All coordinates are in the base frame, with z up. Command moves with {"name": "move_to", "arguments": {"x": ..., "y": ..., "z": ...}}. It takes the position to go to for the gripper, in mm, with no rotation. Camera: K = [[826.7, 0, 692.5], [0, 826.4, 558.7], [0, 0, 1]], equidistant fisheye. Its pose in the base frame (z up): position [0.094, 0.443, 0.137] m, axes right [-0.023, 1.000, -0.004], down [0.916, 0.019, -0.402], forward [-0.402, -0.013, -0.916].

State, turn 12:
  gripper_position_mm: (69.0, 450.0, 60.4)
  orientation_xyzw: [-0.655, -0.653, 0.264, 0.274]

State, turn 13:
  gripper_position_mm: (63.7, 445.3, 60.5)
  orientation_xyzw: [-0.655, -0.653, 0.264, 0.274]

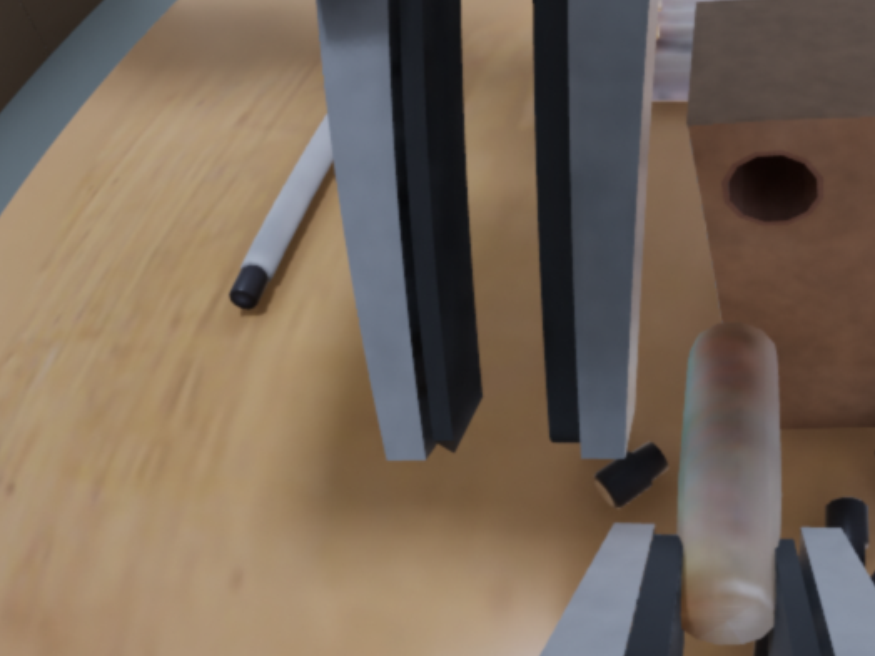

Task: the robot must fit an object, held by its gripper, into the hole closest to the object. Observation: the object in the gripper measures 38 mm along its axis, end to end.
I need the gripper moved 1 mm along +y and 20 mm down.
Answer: {"name": "move_to", "arguments": {"x": 63.7, "y": 446.3, "z": 40.5}}

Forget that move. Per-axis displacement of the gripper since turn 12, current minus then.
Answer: (-5.3, -4.7, 0.1)

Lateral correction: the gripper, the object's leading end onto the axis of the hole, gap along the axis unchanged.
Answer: {"name": "move_to", "arguments": {"x": 63.8, "y": 450.3, "z": 64.3}}
